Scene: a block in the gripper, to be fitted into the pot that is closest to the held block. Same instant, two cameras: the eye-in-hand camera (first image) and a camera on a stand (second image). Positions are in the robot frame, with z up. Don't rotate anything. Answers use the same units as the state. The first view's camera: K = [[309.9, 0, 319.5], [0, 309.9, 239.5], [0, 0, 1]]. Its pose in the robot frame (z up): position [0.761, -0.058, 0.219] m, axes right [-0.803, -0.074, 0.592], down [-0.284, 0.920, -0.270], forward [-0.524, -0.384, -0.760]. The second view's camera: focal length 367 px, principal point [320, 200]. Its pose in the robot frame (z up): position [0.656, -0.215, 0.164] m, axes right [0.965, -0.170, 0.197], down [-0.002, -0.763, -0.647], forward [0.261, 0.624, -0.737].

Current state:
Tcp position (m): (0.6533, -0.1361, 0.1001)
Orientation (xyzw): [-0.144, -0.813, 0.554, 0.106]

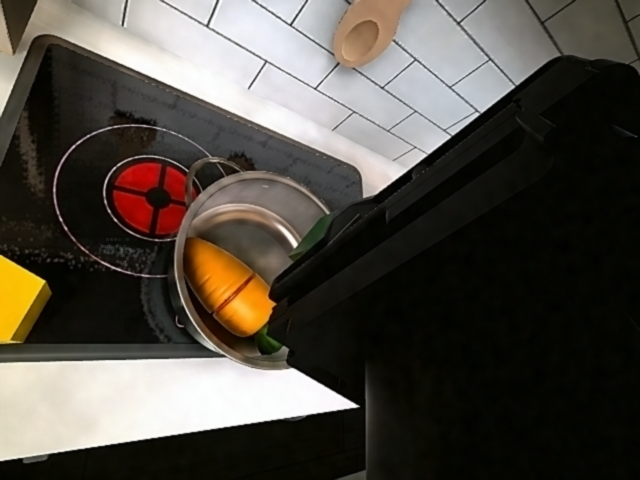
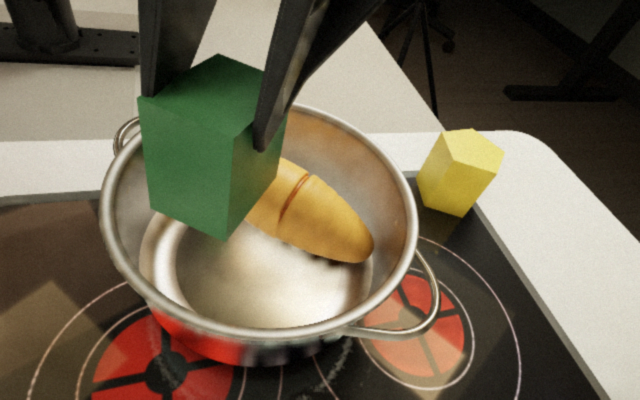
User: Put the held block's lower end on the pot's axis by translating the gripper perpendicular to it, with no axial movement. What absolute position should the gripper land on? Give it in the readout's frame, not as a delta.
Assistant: (0.6738, -0.1250, 0.1001)
